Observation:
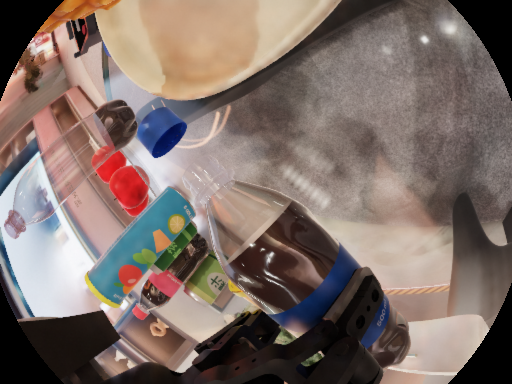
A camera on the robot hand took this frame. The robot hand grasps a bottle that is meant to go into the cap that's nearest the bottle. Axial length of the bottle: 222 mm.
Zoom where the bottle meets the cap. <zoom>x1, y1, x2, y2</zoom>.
<zoom>120, 90, 330, 300</zoom>
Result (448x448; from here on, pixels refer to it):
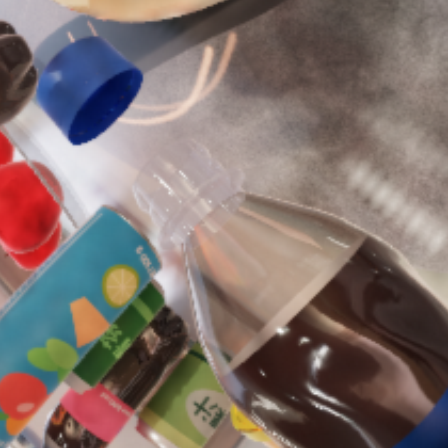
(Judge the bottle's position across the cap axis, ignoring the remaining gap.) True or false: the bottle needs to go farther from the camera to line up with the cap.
False
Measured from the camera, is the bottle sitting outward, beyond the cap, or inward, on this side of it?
Outward
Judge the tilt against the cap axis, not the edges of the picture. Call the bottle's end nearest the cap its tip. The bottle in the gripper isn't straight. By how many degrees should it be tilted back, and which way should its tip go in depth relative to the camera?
13.5°, tip toward the camera
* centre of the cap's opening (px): [98, 99]
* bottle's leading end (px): [164, 169]
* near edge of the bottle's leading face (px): [152, 155]
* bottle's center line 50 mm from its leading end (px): [278, 290]
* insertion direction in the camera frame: [-0.71, -0.69, -0.14]
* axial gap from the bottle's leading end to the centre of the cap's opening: 31.0 mm
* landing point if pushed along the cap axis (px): [99, 103]
